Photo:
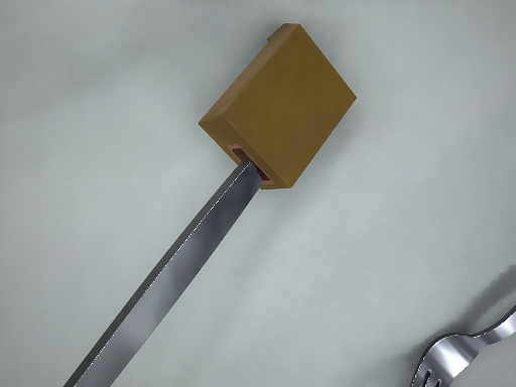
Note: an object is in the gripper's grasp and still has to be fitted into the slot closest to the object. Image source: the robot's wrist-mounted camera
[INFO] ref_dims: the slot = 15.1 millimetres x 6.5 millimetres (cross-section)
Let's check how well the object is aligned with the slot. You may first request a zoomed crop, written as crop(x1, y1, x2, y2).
crop(140, 50, 380, 290)
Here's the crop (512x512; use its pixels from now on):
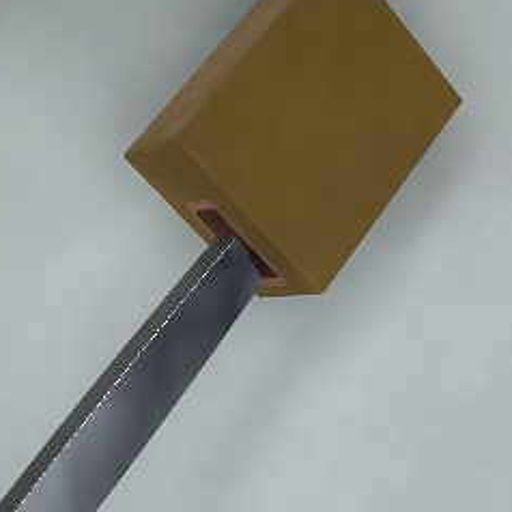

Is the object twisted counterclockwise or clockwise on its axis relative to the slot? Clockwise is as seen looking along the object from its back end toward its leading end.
clockwise

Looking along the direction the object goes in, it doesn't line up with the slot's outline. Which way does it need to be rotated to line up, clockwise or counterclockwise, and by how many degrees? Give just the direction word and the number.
counterclockwise 24

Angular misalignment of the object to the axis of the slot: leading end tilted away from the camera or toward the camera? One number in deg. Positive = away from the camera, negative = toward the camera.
+1

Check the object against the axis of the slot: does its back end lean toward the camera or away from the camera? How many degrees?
toward, 1°

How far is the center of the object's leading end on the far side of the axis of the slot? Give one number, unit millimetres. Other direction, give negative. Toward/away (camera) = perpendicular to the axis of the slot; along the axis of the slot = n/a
-10.3

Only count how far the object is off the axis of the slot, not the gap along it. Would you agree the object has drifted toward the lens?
Yes

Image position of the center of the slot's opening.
(236, 244)

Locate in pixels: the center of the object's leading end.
(242, 256)

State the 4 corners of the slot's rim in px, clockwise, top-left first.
(193, 212), (213, 207), (279, 277), (257, 279)

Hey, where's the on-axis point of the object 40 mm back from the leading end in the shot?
(66, 485)

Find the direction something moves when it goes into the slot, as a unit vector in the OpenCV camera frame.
[0.56, -0.75, 0.36]

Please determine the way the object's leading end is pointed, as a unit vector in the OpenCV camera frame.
[0.56, -0.74, 0.37]

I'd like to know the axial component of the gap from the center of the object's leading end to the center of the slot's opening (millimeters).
5.2 mm

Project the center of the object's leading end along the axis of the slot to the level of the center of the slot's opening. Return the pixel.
(263, 229)

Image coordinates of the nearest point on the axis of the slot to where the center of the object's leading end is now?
(216, 269)

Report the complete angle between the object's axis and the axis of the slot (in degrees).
1°
